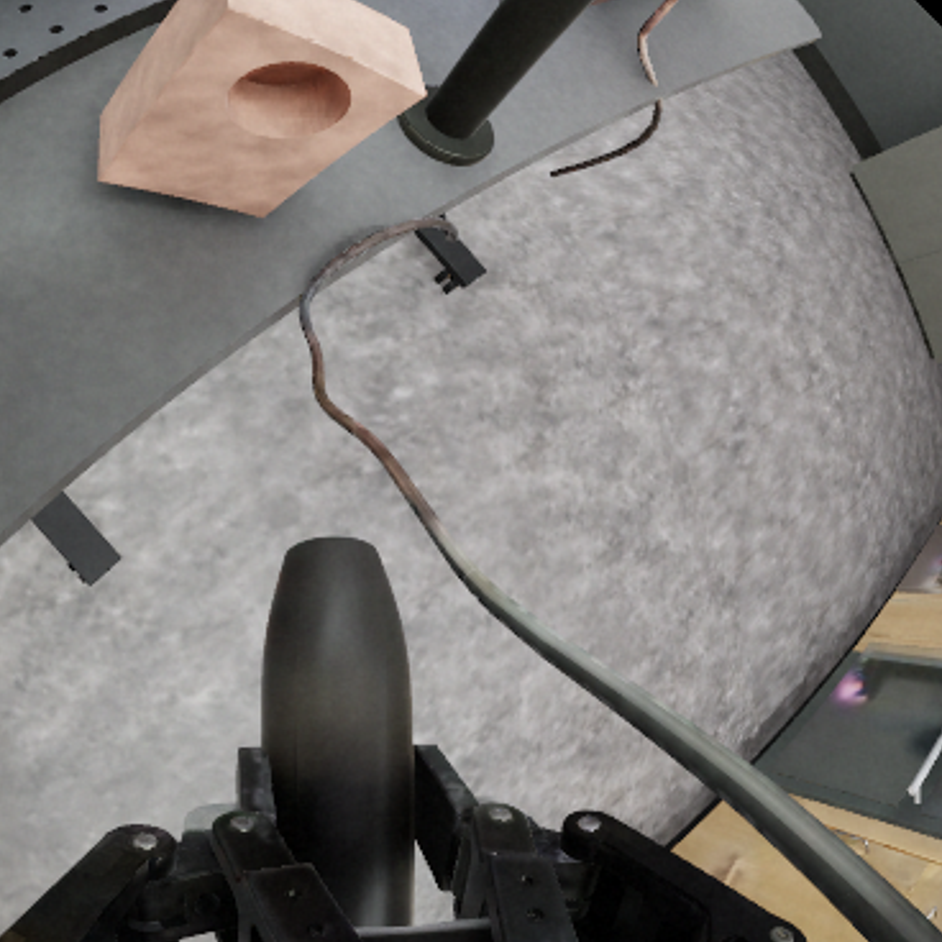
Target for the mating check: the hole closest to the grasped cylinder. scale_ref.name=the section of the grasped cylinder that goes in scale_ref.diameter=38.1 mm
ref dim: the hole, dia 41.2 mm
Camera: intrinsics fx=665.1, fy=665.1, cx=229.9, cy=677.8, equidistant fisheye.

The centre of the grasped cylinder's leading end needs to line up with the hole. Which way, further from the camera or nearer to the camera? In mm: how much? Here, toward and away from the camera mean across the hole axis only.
Nearer, 1.8 mm

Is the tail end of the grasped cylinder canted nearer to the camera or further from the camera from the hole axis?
Nearer

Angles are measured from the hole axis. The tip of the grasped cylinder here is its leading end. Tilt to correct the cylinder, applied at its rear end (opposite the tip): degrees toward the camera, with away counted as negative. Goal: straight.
-17°
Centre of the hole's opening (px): (288, 102)
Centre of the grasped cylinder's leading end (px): (331, 549)
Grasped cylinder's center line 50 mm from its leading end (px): (336, 734)
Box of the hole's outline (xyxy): [225, 61, 351, 138]
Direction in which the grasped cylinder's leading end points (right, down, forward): [0.01, -0.99, 0.17]
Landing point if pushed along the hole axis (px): (291, 105)
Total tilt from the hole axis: 17 degrees
